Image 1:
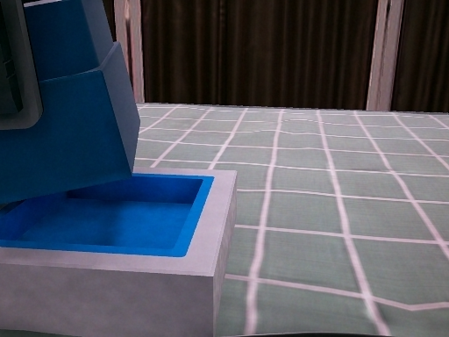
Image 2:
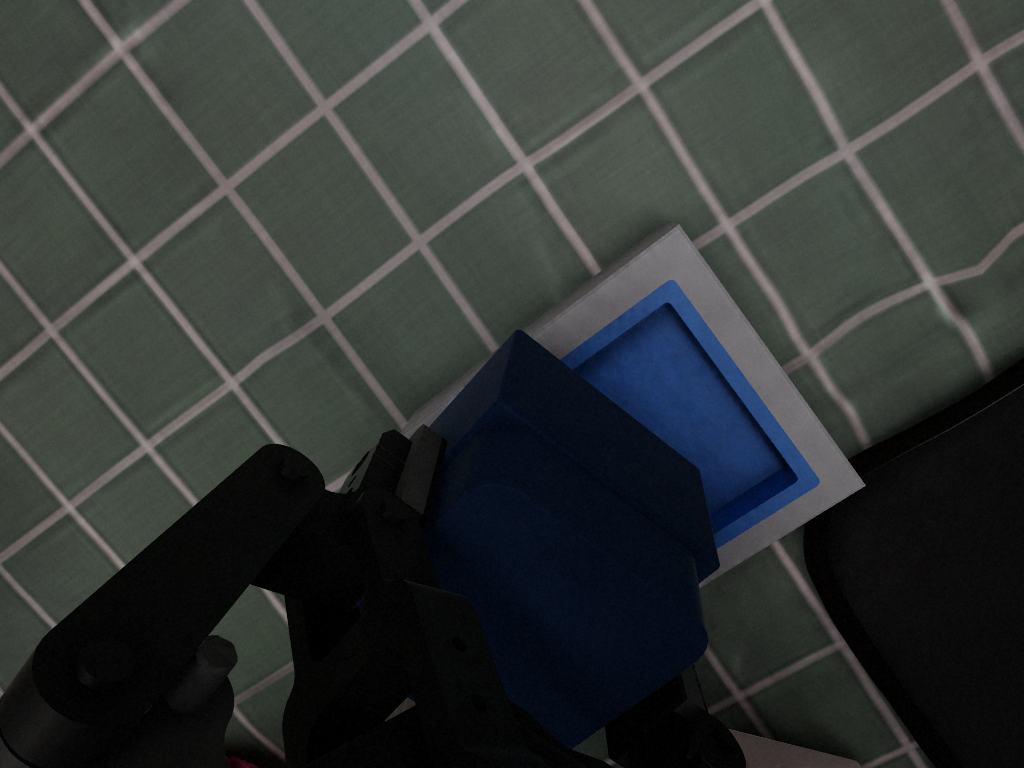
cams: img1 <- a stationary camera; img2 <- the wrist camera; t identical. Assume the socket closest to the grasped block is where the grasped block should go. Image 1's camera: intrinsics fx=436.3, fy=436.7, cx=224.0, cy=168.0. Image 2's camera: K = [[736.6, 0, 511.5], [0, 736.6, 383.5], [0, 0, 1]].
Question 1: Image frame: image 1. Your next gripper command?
Swing the grasped block's back end 12° right and 4° away from the camera, pivoting on its leading end. Roll it 12° clockwise, as seen from its back end. Move the grasped block 15.6 mm right and 25.0 mm toward the camera. Then push it straight in.
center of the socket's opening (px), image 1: (107, 203)
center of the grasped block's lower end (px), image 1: (61, 160)
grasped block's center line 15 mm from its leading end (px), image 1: (49, 126)
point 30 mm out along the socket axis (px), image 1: (101, 125)
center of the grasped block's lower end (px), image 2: (535, 476)
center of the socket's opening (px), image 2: (640, 457)
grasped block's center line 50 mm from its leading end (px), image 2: (517, 607)
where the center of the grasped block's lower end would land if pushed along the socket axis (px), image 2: (537, 461)
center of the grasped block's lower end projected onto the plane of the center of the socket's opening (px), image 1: (64, 186)

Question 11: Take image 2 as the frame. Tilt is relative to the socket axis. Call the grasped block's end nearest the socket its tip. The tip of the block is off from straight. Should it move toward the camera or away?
away

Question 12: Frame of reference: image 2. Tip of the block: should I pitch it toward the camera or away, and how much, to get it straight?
Away, 12°
